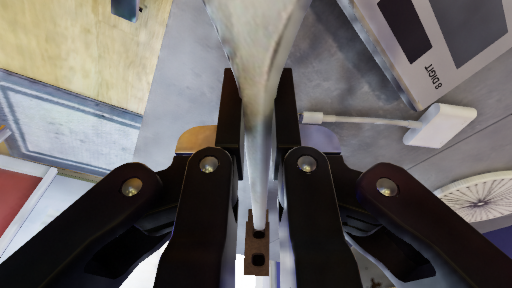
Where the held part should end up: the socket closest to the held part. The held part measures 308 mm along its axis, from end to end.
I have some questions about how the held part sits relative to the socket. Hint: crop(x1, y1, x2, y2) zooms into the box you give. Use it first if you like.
crop(220, 170, 320, 270)
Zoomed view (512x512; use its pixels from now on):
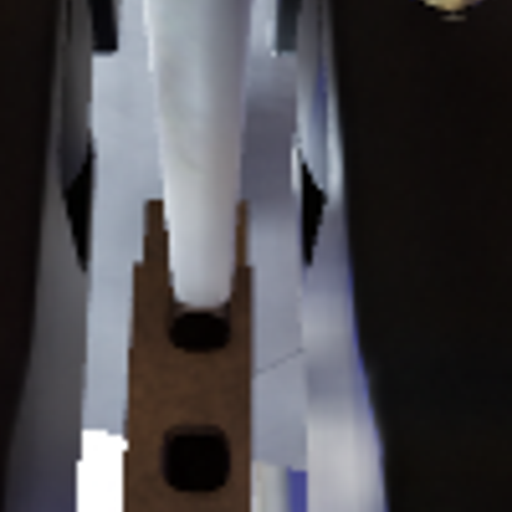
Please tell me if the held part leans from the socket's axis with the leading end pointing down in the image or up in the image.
down
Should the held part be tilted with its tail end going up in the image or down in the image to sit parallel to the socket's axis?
down
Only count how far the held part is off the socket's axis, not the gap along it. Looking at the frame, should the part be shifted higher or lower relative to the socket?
Lower
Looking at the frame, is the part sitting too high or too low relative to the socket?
Too high
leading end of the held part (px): (202, 282)
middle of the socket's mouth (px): (198, 320)
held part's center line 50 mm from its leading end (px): (201, 192)
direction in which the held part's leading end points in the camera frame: [0.02, 0.56, 0.83]
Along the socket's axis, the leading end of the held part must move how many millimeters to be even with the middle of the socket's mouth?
Hard to tell from nearly end-on: roughly 0 to 18 mm. A look from the side would help.
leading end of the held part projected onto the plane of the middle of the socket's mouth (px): (203, 291)
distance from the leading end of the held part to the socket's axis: 5.3 mm
